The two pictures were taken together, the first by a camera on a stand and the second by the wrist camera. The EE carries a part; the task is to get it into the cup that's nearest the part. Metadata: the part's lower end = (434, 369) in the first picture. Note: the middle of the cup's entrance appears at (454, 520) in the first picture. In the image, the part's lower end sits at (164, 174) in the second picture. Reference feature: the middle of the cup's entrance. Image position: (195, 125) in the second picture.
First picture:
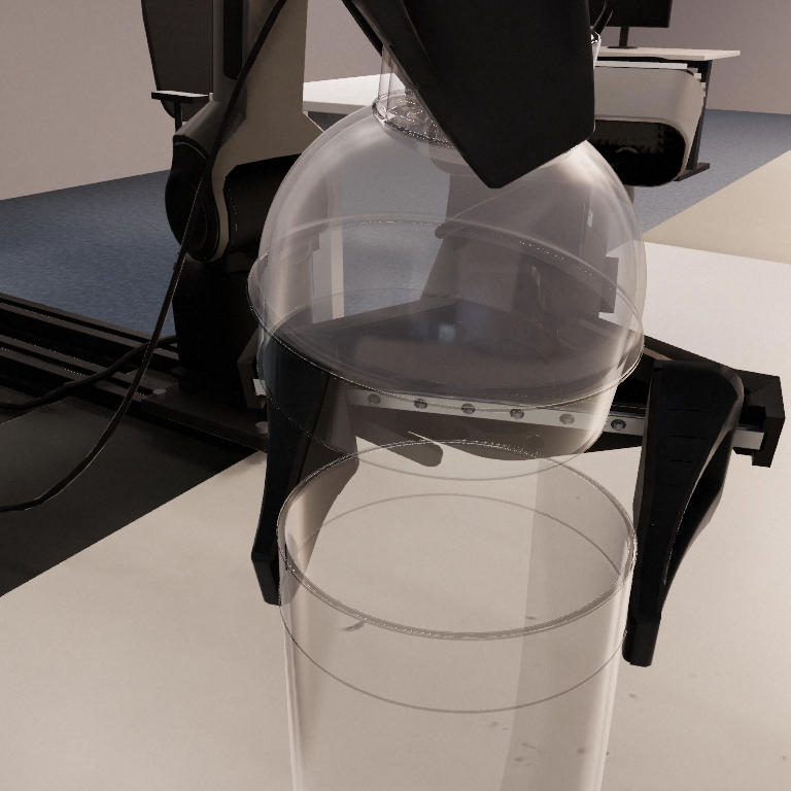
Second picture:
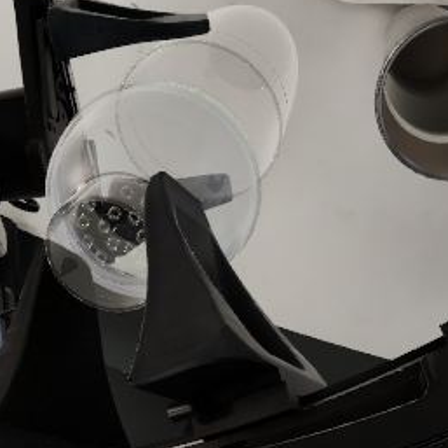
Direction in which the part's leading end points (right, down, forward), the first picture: [-0.12, 0.83, 0.54]
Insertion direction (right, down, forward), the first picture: [-0.01, 0.91, 0.41]
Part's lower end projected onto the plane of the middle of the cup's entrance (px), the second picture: (188, 139)
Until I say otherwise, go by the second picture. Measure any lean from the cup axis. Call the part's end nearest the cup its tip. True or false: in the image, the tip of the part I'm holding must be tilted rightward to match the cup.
True
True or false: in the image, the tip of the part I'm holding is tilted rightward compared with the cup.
False
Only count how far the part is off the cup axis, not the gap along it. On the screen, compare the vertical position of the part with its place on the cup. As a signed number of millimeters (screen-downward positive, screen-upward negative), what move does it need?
-8 mm
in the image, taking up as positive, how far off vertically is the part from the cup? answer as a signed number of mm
-8 mm
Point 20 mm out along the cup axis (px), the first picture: (457, 447)
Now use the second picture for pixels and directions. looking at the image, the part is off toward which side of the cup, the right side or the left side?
the left side
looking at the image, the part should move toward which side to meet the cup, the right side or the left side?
the right side
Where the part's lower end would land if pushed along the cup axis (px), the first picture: (430, 507)
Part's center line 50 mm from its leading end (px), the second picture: (130, 221)
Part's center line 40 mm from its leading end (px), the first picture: (462, 205)
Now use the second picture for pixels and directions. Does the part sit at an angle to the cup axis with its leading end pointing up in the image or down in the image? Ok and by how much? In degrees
Down, 10°
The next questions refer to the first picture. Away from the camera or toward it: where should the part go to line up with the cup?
Toward it
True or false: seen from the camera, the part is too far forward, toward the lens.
False
